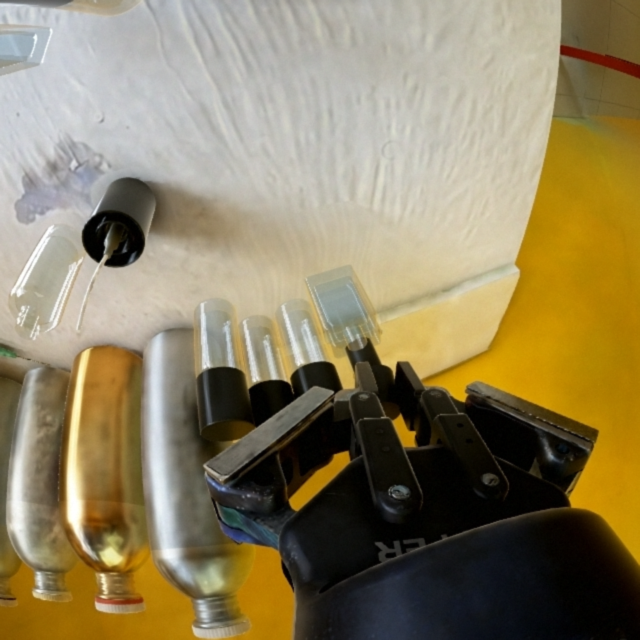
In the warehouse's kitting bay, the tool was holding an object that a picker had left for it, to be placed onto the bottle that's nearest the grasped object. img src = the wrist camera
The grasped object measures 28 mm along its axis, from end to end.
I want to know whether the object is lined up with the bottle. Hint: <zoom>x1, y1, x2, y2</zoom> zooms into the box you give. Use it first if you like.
<zoom>340, 330, 440, 430</zoom>
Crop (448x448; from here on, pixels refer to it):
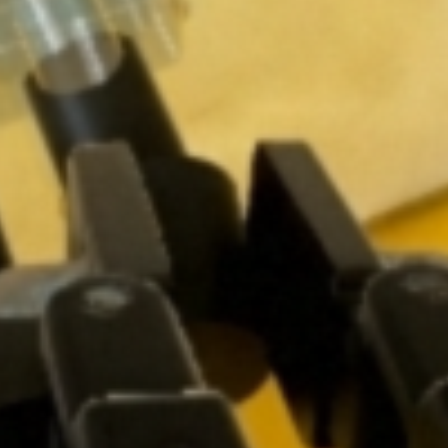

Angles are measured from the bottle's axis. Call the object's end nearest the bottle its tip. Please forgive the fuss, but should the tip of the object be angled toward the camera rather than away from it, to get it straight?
Yes

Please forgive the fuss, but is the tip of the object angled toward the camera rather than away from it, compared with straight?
No

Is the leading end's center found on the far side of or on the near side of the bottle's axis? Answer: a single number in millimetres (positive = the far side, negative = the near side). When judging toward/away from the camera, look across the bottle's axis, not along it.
3

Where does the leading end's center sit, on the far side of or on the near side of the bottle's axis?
Far side

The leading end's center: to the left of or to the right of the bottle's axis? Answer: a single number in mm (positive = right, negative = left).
3

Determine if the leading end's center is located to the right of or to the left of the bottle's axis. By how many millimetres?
Right, 3 mm

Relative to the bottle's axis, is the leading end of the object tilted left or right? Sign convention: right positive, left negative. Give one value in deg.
10

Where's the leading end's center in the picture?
(167, 208)

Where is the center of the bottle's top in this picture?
(80, 66)

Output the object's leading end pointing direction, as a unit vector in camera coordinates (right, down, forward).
[0.00, -0.58, 0.81]

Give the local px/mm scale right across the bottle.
7.3

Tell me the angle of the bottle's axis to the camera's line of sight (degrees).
59 degrees

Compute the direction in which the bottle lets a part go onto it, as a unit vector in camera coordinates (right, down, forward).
[-0.27, -0.74, 0.61]

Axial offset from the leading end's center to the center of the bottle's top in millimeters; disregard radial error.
23 mm

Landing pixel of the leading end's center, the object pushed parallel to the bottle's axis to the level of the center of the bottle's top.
(106, 69)

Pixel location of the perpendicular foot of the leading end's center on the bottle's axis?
(141, 208)
